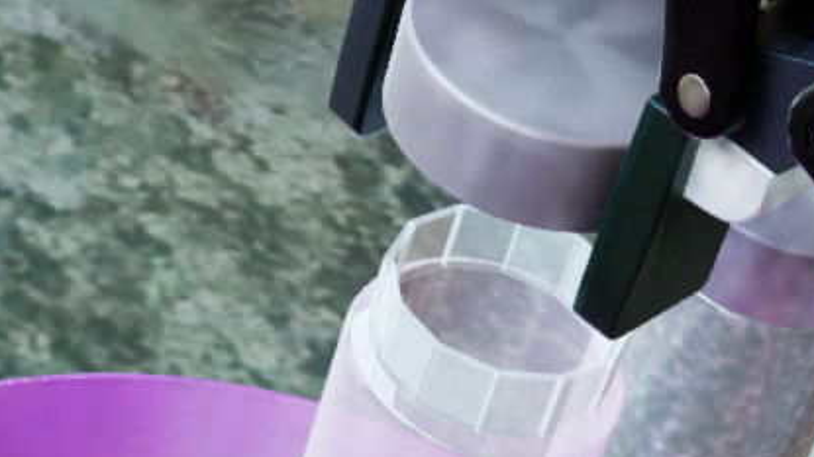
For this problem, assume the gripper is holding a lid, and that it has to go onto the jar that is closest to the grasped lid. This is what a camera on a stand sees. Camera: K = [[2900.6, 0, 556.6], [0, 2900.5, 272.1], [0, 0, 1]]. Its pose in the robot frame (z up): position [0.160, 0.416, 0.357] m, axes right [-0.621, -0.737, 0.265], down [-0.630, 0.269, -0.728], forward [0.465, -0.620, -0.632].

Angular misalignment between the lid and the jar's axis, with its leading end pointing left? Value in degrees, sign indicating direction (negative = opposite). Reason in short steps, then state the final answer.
Leading end at (539, 125)
10 mm back along its center line: (557, 68)
If it were straight, that would be at (558, 68)
The difference has a component of 1.7 px left
At about 7.61 px/mm, that's 1.7 / 7.61 = 0.2 mm
Its top leans asin(0.2 / 10) = 1° that way, so its leading end points right
=> -1

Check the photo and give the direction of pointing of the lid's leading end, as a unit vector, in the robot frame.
[-0.01, -0.02, -1.00]

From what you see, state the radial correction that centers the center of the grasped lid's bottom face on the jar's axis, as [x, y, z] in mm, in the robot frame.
[0.5, -6.7, 0.0]

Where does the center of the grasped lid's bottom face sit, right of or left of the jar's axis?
left

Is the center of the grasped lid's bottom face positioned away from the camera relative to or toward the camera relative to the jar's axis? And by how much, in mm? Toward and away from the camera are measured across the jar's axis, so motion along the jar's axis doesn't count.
5.6 mm toward

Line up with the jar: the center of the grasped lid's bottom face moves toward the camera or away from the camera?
away

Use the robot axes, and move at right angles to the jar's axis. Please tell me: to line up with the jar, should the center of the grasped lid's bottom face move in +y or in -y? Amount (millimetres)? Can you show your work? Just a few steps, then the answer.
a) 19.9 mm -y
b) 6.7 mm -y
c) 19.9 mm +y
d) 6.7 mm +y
Move right ≈ 3.7 mm, along [-0.79, -0.62, 0.00]
Move away from the camera ≈ 5.6 mm, along [0.62, -0.79, 0.00]
y: 3.7 × -0.62 + 5.6 × -0.79 = -6.7 mm
=> b
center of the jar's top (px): (510, 289)
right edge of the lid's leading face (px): (691, 176)
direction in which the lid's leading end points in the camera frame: [-0.24, 0.73, 0.64]
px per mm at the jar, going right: 7.0
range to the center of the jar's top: 41.3 cm
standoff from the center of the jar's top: 33.2 mm
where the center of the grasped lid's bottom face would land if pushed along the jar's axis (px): (477, 304)
